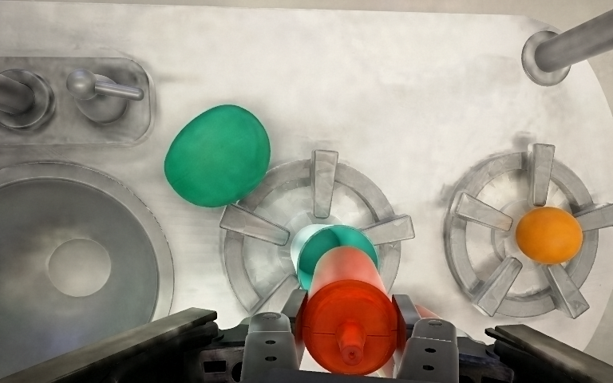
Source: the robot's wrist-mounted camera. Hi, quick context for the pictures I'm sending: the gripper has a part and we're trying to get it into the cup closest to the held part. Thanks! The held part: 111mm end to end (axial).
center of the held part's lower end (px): (345, 277)
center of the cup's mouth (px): (338, 267)
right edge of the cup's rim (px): (377, 266)
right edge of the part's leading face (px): (377, 277)
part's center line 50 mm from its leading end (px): (347, 302)
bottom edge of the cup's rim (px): (338, 307)
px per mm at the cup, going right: 1.7
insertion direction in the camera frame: [-0.17, -0.01, 0.99]
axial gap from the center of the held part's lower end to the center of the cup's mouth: 10.3 mm
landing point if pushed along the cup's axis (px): (340, 273)
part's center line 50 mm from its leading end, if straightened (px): (374, 300)
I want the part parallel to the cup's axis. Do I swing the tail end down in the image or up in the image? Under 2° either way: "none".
none
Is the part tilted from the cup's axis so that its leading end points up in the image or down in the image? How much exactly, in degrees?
up, 1°
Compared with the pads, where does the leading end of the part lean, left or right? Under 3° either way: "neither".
neither
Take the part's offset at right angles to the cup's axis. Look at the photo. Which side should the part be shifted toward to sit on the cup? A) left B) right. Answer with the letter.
A
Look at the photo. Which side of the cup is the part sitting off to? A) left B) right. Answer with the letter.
B
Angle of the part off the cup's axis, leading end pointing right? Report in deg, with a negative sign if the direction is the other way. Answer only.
14
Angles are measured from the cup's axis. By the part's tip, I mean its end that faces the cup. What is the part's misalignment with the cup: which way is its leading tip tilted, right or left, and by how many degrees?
Right, 14 degrees
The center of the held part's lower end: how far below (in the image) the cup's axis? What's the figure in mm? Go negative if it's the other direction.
3.6
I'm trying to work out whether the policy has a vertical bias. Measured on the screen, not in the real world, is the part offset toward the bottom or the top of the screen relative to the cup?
Bottom
